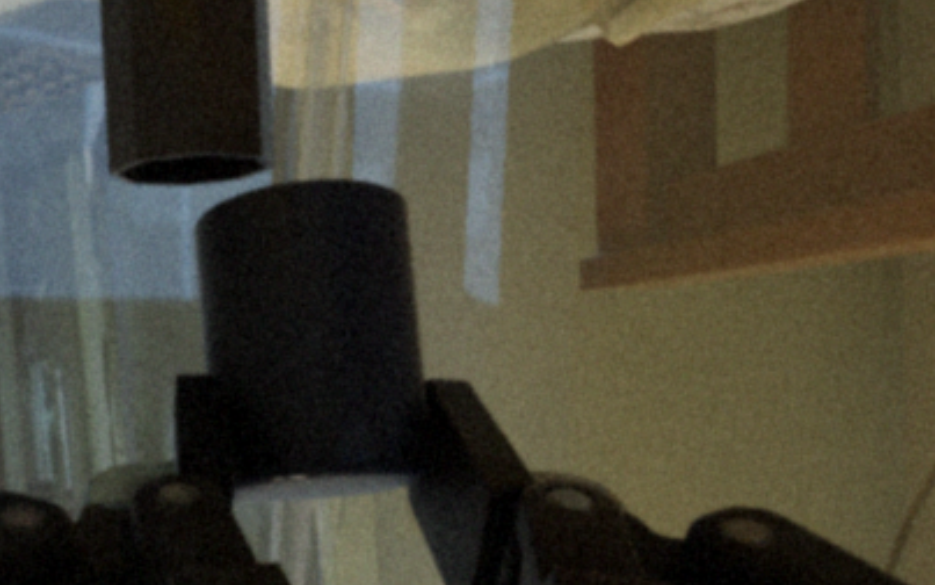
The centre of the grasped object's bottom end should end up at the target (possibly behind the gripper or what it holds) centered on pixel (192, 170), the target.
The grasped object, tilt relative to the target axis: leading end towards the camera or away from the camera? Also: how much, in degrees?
13° away
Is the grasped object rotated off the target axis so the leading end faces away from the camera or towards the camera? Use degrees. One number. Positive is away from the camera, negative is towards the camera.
13
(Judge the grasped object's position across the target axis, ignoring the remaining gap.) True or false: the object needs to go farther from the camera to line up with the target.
True
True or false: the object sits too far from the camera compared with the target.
False
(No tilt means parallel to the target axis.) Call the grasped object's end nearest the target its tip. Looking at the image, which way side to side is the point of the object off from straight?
Left
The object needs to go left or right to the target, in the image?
Left
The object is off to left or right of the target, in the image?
Right
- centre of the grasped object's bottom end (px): (299, 222)
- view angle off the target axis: 79°
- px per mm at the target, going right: 5.7
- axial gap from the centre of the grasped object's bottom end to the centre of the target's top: 11.5 mm
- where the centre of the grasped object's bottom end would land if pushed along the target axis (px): (296, 150)
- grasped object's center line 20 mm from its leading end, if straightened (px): (304, 344)
